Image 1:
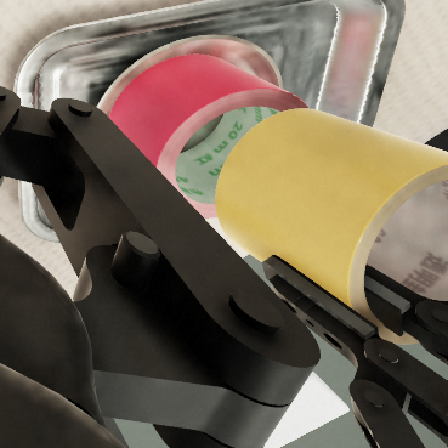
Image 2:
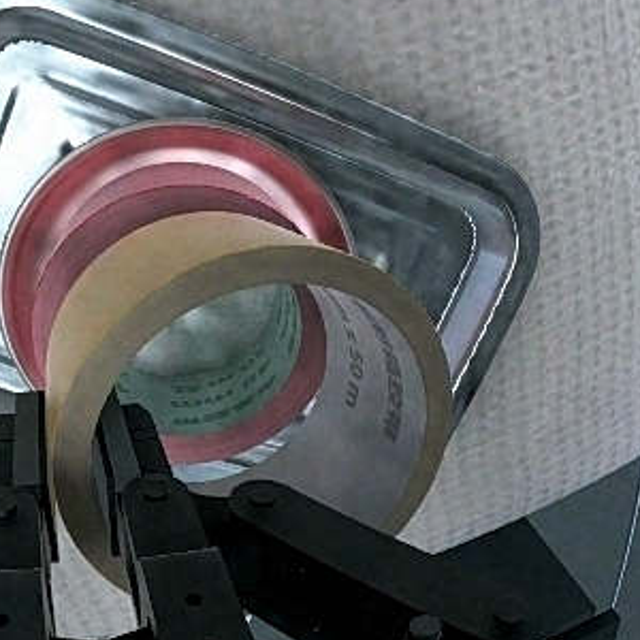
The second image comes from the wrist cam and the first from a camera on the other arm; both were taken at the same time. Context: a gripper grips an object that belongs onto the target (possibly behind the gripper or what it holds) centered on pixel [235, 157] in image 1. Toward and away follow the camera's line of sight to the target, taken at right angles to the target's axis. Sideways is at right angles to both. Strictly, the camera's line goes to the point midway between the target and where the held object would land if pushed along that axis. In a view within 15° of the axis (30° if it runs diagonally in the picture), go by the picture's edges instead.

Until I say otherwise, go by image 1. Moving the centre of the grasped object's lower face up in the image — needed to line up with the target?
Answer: No

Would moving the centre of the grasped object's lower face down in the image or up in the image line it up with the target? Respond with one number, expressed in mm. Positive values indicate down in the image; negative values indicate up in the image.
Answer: +4

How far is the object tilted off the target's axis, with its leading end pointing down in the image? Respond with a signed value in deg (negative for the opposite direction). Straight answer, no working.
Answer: +11

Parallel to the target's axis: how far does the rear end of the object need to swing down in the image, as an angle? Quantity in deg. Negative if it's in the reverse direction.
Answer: +11
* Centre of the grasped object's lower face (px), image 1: (284, 182)
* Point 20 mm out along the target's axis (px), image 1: (268, 180)
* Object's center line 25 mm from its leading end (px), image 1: (342, 210)
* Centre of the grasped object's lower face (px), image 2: (206, 368)
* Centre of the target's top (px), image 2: (186, 338)
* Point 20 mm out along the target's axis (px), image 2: (190, 365)
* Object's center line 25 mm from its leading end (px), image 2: (230, 401)
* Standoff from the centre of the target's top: 26 mm
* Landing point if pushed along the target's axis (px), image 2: (199, 333)
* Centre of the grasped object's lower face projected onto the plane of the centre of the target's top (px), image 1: (241, 152)
